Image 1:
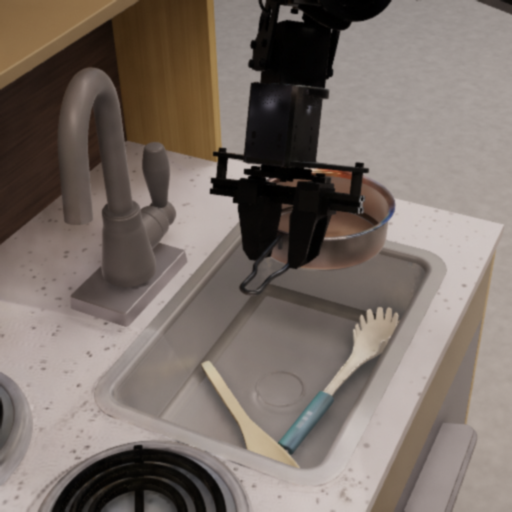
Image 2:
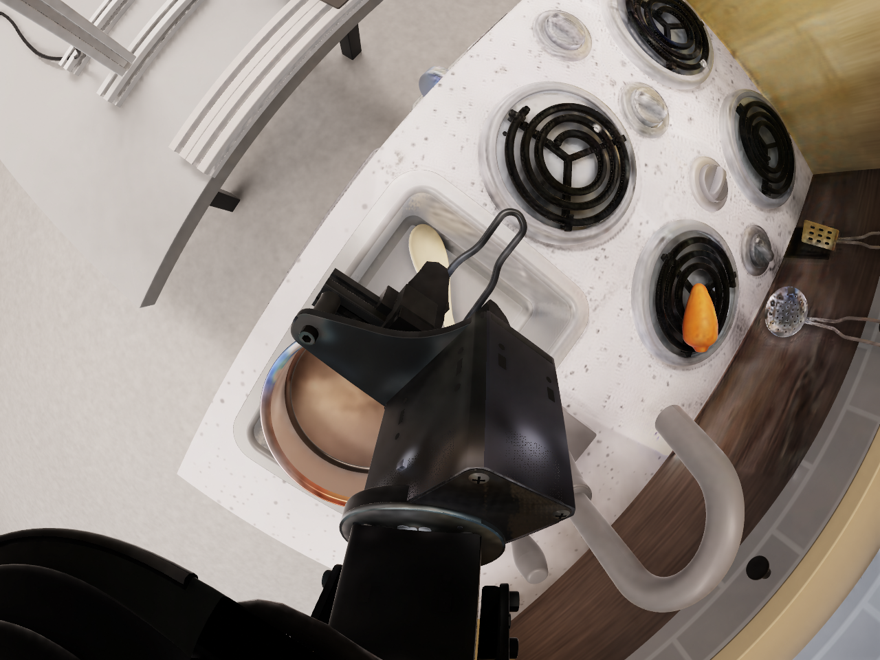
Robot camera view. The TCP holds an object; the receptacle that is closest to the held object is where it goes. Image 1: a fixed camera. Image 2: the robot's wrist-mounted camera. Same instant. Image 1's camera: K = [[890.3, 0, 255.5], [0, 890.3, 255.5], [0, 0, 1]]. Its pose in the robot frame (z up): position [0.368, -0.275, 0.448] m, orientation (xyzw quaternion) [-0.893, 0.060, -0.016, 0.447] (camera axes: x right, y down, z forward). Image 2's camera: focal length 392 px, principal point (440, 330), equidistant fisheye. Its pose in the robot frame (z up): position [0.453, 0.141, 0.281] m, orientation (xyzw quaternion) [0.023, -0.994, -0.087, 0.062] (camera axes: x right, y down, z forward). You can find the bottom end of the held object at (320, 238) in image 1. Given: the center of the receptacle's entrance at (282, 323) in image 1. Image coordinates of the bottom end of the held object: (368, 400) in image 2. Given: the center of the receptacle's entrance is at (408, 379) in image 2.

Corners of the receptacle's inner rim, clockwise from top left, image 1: (257, 215), (434, 261), (317, 476), (102, 396)
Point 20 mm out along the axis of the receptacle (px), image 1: (281, 303)
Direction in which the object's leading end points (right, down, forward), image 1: [0.01, 0.85, 0.53]
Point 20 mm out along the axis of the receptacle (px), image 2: (410, 388)
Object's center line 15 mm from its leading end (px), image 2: (366, 413)
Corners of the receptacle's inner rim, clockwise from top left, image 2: (417, 178), (583, 311), (405, 534), (242, 439)
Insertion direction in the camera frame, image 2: [-0.12, -0.18, 0.98]
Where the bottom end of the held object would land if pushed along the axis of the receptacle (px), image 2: (375, 358)
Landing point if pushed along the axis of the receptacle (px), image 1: (318, 333)
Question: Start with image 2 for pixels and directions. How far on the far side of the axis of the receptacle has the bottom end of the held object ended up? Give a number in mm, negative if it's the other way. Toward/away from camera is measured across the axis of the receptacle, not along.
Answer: -16.0
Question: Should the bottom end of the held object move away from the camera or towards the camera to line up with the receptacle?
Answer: Away
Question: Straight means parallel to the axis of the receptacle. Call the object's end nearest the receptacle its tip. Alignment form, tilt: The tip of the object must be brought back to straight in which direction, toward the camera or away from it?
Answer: The tip must be brought back 5° away from the camera.
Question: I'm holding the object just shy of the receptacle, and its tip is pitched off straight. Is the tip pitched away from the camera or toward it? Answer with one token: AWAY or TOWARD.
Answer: TOWARD
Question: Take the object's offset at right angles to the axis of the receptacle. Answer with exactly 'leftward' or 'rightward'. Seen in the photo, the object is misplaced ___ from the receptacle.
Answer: leftward
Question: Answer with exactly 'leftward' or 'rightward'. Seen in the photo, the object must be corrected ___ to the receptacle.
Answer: rightward
